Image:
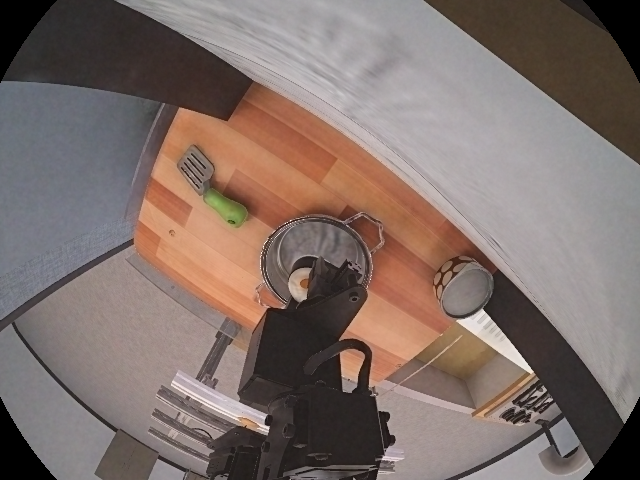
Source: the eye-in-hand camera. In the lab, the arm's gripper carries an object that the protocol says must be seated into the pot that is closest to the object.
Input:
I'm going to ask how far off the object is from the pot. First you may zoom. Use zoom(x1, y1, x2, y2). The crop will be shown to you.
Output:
zoom(230, 140, 420, 330)
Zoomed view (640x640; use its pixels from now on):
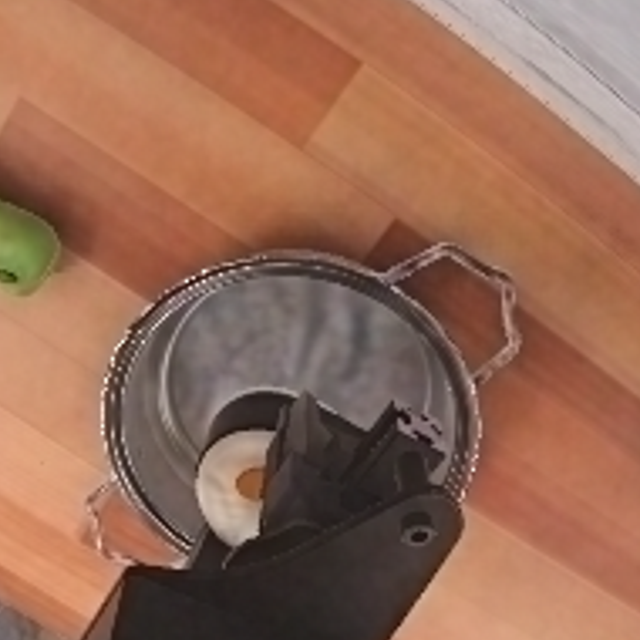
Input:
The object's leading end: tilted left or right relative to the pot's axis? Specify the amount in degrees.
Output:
0 deg
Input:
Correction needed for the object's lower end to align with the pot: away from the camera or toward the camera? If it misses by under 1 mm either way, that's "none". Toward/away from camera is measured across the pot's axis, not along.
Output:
none
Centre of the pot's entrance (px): x=286, y=441
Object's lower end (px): x=283, y=446
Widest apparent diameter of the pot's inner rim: 372 px
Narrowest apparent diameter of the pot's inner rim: 322 px
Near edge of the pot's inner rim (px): x=316, y=263
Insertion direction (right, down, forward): [0.06, -0.38, 0.92]
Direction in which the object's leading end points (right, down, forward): [0.07, -0.39, 0.92]
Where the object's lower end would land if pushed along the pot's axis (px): x=284, y=441
